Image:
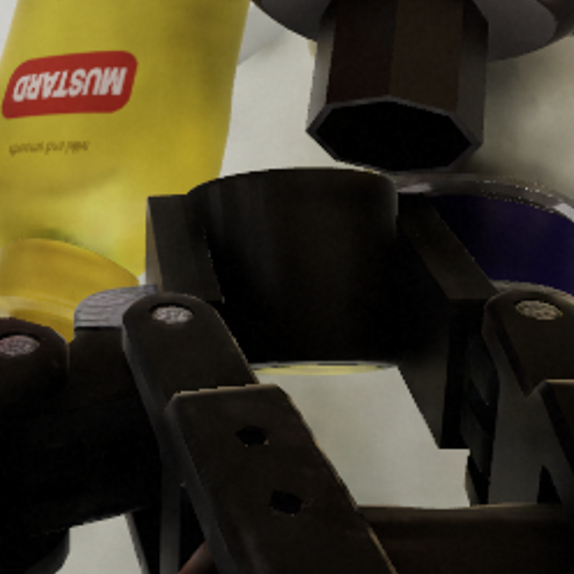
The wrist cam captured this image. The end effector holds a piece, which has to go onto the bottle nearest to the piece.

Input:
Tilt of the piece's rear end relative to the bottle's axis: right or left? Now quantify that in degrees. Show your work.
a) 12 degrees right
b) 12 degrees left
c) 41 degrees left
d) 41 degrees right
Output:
Leading end at [289, 192]
20 mm back along its center line: [299, 325]
If it were straight, that would be at [271, 317]
The difference has a component of 28.5 px right
At about 6.98 px/mm, that's 28.5 / 6.98 = 4.1 mm
Its rear end leans asin(4.1 / 20) = 12° that way, so its leading end points left
Final answer: a

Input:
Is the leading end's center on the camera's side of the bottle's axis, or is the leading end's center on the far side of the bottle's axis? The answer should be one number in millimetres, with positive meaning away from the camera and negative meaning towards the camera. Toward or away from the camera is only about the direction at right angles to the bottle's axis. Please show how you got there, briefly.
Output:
Leading end at [289, 192], bottle at [391, 138]
Gap along the axis ≈ 11.0 mm
Pushed straight on, it lands at [298, 129]
Its miss has a component of 3.7 px away from the camera
Scale that way ≈ 2.94 px/mm
Offset = 3.7 / 2.94 = 1.3 mm
Final answer: 1.3

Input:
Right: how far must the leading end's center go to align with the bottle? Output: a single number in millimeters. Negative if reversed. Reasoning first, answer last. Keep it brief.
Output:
Leading end at [289, 192], bottle at [391, 138]
Gap along the axis ≈ 11.0 mm
Pushed straight on, it lands at [298, 129]
Its miss has a component of 94.0 px left
Scale that way ≈ 6.55 px/mm
Offset = 94.0 / 6.55 = 14.4 mm
Final answer: 14.4

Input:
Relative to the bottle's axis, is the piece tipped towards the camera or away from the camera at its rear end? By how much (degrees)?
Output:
away, 11 degrees
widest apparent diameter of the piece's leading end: 210 px
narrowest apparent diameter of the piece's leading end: 47 px
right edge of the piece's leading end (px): [395, 186]
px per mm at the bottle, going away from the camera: 3.0
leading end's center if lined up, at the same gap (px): [385, 203]
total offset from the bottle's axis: 14.4 mm
